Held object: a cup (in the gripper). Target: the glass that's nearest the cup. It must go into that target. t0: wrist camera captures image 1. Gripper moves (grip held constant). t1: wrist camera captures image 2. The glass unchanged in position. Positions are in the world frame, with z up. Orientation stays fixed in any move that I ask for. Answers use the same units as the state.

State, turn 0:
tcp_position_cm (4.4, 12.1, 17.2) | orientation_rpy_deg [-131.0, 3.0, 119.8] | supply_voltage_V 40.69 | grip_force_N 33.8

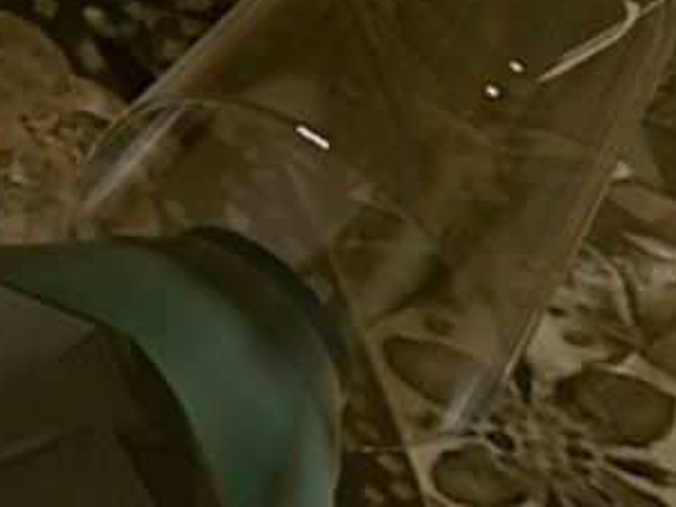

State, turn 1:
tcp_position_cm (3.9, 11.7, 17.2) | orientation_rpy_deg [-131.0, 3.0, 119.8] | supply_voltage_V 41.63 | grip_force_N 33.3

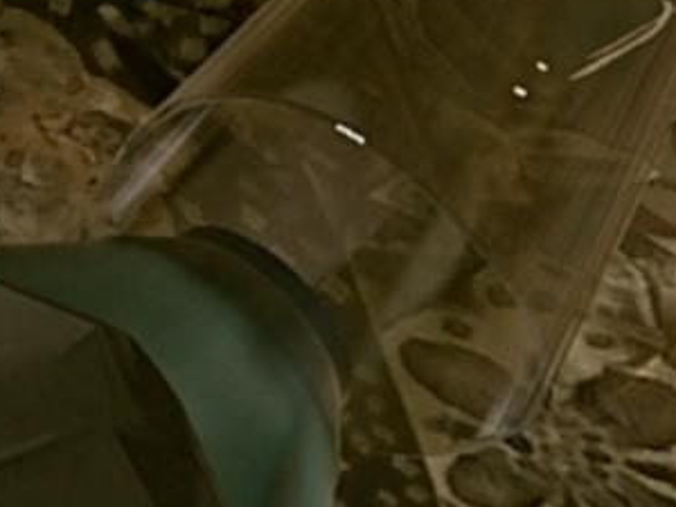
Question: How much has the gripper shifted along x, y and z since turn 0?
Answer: (-0.5, -0.4, 0.0)

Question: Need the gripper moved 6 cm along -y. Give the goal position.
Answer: (3.9, 5.7, 17.2)
